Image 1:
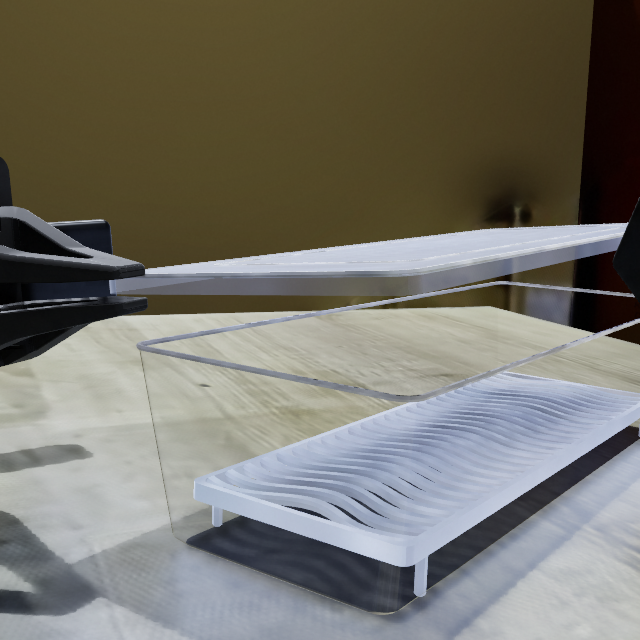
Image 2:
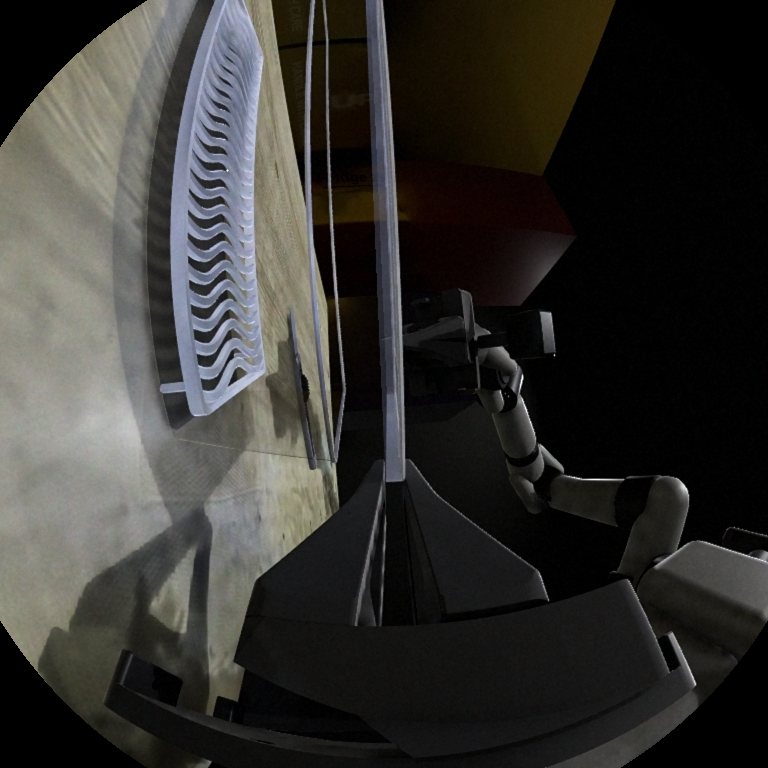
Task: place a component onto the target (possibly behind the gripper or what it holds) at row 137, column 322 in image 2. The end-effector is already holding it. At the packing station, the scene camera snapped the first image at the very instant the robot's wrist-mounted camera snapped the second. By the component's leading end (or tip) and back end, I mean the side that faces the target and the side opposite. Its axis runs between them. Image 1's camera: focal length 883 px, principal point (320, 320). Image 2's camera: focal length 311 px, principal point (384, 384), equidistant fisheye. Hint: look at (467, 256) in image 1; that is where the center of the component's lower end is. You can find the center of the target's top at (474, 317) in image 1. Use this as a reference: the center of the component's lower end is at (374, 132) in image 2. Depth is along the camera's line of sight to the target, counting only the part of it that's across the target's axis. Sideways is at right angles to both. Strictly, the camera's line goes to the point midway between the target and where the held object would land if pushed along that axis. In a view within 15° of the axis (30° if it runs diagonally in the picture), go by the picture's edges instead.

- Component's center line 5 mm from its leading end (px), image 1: (467, 243)
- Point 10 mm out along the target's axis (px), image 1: (476, 292)
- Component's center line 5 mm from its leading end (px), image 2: (384, 131)
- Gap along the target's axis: 2.5 cm
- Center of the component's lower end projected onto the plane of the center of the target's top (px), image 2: (321, 135)
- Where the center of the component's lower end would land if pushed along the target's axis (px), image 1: (463, 316)
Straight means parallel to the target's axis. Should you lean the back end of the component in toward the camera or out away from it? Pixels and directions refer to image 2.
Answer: away
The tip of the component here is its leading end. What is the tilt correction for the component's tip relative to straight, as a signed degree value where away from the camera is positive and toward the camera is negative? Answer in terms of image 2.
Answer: -5°
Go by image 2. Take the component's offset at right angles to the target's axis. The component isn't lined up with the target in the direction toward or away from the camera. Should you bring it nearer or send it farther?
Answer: Farther
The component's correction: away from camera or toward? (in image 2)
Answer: Away from the camera.
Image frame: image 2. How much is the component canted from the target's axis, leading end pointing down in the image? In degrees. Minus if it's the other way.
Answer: 2
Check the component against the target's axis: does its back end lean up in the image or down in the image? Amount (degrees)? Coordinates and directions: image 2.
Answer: 2° up
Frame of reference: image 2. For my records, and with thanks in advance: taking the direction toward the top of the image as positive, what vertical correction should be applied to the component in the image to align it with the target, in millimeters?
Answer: -1 mm
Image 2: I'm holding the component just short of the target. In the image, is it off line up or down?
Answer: up
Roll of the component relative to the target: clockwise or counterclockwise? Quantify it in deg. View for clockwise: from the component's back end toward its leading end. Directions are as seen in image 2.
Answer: 1° counterclockwise
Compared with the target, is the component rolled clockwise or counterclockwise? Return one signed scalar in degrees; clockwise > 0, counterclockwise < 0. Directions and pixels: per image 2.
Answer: -1
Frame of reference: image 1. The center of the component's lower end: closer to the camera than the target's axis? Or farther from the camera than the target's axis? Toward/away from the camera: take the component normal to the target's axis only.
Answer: Farther
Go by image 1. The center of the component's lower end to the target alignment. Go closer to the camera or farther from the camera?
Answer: Closer
